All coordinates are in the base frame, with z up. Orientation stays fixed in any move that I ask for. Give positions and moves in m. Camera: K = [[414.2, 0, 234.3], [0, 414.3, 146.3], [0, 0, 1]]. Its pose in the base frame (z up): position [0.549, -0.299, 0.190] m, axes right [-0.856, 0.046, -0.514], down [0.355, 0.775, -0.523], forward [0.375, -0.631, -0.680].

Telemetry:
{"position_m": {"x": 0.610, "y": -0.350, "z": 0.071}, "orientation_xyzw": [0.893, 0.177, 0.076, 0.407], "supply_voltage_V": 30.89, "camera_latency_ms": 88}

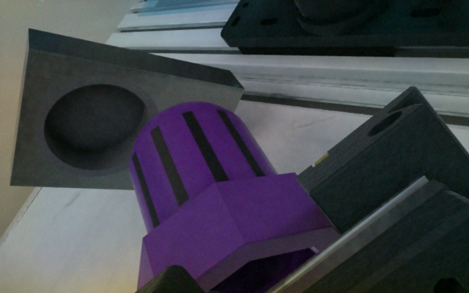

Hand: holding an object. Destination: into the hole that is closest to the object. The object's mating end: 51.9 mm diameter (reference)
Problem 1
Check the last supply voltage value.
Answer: 30.89 V
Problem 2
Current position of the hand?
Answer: {"x": 0.610, "y": -0.350, "z": 0.071}
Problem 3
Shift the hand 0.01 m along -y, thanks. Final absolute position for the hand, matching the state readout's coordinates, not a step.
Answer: {"x": 0.610, "y": -0.360, "z": 0.071}
